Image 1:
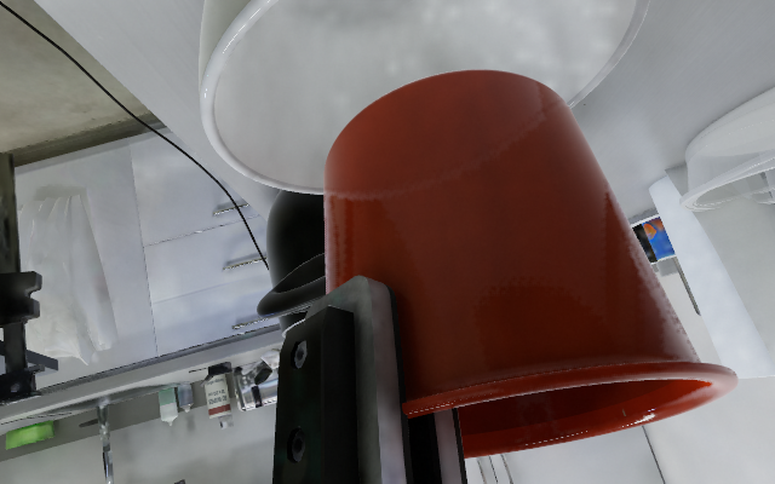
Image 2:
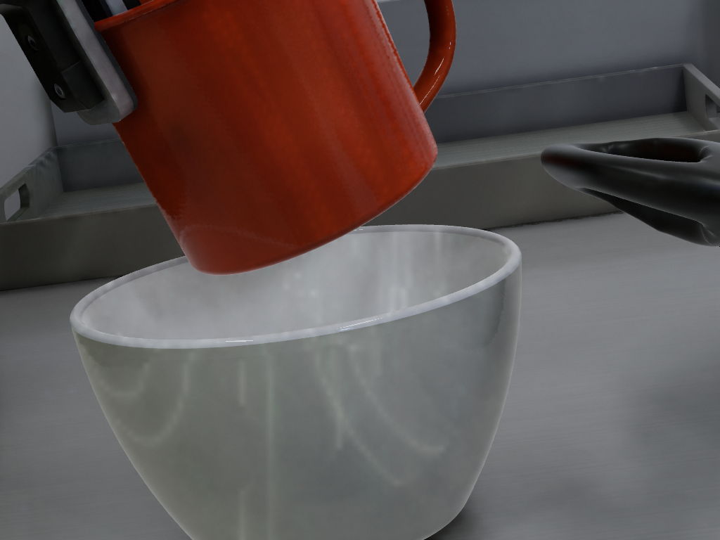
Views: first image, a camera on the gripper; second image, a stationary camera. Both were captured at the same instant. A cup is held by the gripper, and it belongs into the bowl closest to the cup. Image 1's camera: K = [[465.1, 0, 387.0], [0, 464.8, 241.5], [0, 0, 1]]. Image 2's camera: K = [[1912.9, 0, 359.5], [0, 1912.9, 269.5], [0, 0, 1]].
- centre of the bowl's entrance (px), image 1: (426, 105)
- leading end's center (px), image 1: (447, 168)
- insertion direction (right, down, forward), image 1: [-0.26, -0.93, 0.25]
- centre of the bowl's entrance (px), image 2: (294, 277)
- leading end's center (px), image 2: (316, 210)
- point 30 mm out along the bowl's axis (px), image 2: (279, 176)
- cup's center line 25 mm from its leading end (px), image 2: (279, 134)
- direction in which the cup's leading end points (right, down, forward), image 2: [0.42, 0.86, 0.30]
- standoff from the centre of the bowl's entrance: 18.4 mm
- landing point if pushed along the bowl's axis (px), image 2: (325, 272)
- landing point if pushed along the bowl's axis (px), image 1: (431, 118)
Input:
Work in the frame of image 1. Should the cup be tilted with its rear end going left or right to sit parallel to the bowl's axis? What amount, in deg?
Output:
right, 3.2°
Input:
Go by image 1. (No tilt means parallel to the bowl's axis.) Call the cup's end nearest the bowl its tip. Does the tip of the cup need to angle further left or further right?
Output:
Further left
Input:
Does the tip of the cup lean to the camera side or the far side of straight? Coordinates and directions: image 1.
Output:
It leans to the far side, by 17.8°.
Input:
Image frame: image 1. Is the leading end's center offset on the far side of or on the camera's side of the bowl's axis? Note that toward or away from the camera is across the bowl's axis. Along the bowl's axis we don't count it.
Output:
far side
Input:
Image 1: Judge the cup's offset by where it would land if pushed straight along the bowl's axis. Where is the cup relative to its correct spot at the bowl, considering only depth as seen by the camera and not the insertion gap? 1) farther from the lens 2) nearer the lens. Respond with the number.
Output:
1
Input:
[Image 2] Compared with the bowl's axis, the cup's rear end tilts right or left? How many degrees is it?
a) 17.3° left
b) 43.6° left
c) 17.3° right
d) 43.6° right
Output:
a
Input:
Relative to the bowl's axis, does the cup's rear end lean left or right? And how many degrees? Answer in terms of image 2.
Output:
left, 17.3°
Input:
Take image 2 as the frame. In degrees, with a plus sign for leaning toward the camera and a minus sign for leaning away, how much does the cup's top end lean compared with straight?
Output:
+5.2°
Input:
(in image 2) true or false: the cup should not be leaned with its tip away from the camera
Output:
true
